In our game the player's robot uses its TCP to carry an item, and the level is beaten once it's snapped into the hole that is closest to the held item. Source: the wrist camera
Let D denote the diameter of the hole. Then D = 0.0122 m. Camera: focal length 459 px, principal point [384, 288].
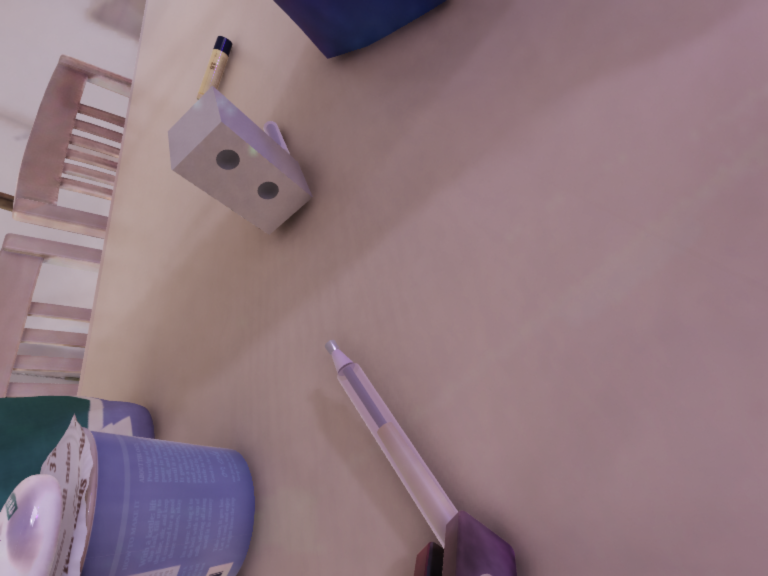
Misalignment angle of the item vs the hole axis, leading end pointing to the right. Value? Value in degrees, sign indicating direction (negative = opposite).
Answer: -12

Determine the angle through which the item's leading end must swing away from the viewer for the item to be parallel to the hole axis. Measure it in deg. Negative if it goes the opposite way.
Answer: 1

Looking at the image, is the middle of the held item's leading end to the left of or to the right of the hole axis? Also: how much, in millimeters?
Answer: 5.0 mm right

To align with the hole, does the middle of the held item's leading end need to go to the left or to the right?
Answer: Left

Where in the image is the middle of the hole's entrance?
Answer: [268, 190]

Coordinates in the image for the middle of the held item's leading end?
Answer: [330, 344]

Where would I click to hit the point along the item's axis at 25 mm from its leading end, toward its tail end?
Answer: [359, 388]

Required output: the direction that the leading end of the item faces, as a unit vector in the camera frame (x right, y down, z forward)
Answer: [-0.53, -0.64, 0.56]

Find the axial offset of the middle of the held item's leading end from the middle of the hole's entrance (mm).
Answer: 117.6

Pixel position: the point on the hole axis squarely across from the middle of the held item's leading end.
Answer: [318, 347]

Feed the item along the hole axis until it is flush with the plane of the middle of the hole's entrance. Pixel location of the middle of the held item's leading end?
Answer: [276, 188]

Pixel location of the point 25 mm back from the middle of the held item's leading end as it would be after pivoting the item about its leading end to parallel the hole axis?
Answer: [347, 393]
